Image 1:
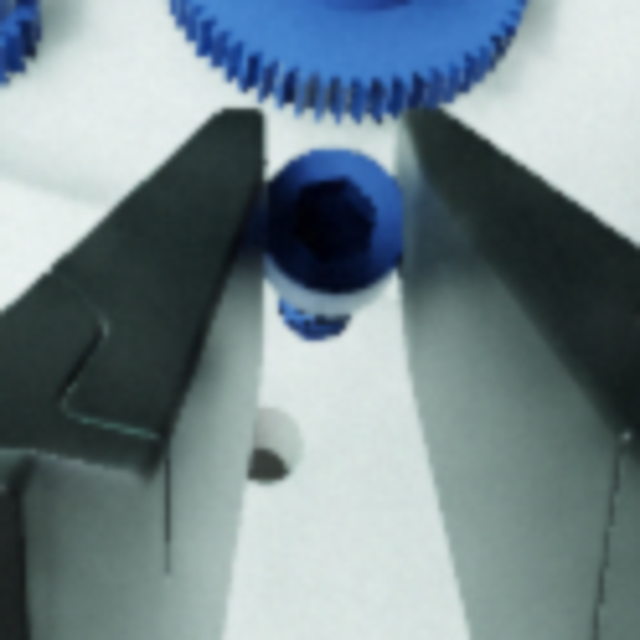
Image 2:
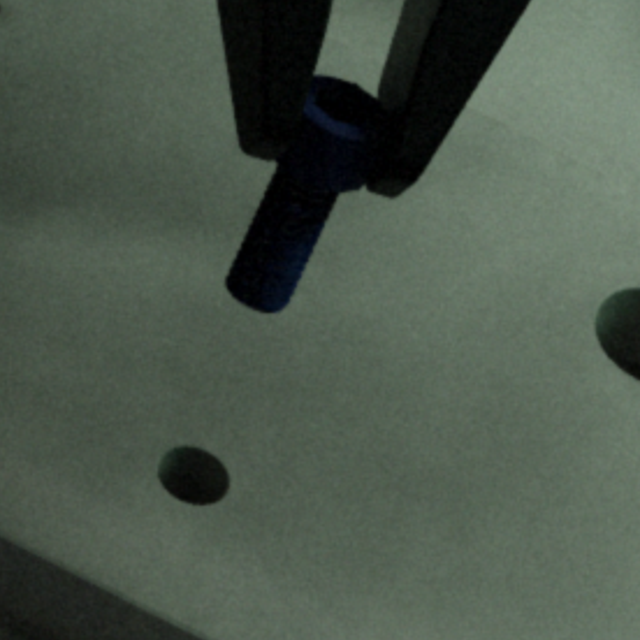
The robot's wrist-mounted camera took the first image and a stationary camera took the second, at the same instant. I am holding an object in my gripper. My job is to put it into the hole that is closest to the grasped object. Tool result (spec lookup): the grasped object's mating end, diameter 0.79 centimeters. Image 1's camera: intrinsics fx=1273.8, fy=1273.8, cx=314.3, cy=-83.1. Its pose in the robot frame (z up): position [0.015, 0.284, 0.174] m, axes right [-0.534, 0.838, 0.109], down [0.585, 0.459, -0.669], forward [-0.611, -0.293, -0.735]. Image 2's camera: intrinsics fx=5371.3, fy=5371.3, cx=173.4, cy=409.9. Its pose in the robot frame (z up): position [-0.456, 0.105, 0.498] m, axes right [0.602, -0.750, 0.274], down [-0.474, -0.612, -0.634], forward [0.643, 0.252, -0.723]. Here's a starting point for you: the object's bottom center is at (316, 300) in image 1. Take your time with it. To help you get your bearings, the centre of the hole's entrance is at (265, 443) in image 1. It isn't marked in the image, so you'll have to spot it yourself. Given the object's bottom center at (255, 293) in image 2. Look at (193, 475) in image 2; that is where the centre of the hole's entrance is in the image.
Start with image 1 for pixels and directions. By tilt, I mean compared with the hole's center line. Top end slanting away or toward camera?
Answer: toward
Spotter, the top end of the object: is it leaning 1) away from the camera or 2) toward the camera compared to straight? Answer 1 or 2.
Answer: 2
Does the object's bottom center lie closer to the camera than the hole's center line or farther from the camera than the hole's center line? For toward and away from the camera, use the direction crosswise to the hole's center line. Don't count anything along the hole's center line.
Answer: farther
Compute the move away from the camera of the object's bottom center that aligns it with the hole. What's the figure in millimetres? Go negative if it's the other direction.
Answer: -2.0
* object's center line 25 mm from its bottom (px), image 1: (332, 228)
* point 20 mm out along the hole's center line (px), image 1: (280, 375)
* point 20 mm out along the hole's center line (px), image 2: (239, 370)
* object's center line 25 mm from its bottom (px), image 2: (332, 125)
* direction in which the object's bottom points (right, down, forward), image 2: [-0.34, 0.76, 0.56]
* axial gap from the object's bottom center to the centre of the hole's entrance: 34.9 mm
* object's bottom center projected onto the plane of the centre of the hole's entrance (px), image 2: (174, 479)
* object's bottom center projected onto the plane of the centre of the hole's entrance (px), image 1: (284, 430)
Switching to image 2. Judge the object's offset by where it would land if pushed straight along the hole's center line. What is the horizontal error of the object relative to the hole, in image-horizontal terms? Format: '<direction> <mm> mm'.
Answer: left 1.9 mm
